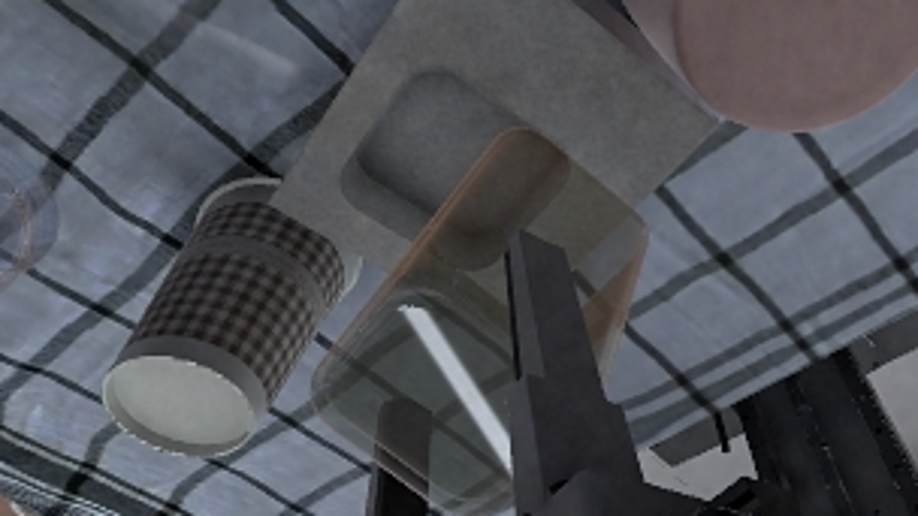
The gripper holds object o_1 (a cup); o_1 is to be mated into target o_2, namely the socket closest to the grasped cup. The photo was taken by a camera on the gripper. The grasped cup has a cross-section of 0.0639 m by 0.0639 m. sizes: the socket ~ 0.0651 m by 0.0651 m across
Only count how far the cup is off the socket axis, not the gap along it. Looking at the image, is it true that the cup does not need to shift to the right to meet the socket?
Yes
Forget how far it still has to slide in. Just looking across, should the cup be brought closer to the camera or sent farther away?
closer
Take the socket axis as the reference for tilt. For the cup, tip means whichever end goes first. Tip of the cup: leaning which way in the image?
Right
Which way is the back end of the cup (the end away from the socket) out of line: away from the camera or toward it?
Toward it
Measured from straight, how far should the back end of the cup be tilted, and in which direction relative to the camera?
5.7°, away from the camera
